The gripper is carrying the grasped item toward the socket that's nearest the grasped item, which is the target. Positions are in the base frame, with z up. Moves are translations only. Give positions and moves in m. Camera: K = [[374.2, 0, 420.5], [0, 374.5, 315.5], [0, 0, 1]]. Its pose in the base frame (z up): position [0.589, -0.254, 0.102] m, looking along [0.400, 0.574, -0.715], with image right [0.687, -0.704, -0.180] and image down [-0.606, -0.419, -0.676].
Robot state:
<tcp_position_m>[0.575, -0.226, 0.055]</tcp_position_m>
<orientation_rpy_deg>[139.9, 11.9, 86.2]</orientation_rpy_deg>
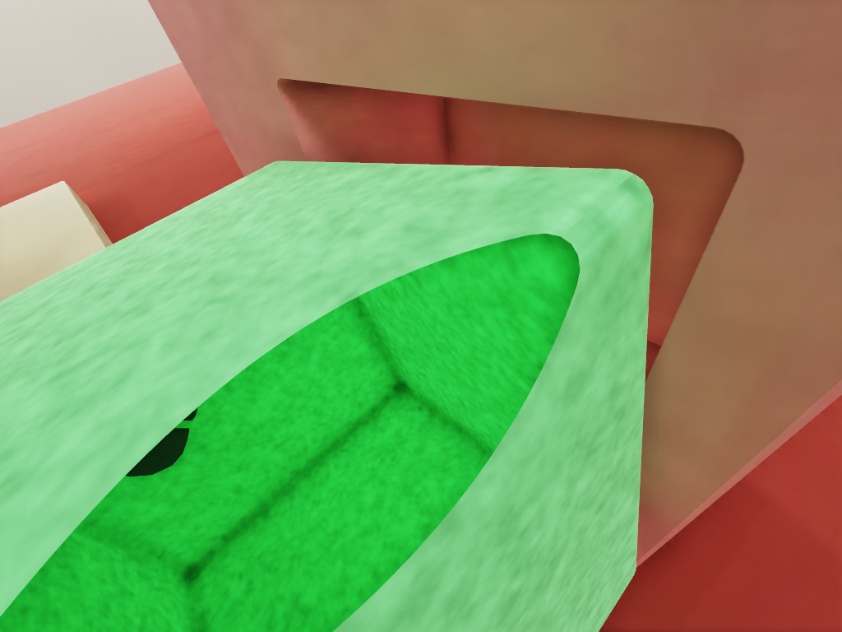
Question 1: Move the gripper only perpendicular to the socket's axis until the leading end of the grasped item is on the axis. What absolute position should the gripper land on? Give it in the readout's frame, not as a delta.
[0.575, -0.221, 0.058]
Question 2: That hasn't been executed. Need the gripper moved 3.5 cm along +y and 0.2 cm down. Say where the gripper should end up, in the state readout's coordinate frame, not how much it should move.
[0.575, -0.191, 0.053]
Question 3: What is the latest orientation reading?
[139.9, 11.9, 86.2]
